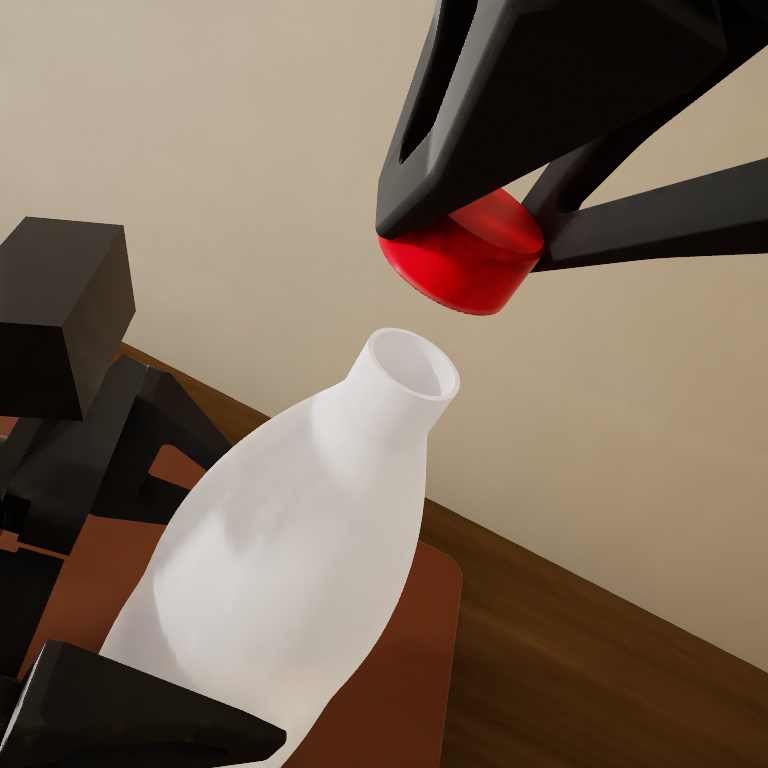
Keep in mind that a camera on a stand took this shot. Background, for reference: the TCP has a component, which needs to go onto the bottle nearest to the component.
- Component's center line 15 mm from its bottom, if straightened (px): (479, 203)

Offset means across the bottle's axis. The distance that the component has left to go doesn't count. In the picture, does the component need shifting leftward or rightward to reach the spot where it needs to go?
It needs shifting rightward.

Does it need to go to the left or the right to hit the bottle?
right
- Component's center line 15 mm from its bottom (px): (481, 206)

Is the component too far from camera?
No
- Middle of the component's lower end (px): (442, 264)
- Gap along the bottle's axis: 26 mm

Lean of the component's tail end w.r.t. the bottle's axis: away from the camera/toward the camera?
Toward

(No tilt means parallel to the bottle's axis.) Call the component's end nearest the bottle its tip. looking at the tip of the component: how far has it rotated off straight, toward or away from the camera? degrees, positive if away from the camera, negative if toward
+3°

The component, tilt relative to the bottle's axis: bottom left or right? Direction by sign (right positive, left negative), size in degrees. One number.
-2
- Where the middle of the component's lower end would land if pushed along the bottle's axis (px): (387, 356)
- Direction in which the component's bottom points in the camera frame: [-0.45, 0.65, 0.61]
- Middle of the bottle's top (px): (415, 362)
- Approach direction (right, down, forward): [-0.43, 0.70, 0.57]
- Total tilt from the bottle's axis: 4°
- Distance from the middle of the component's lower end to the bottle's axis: 7 mm
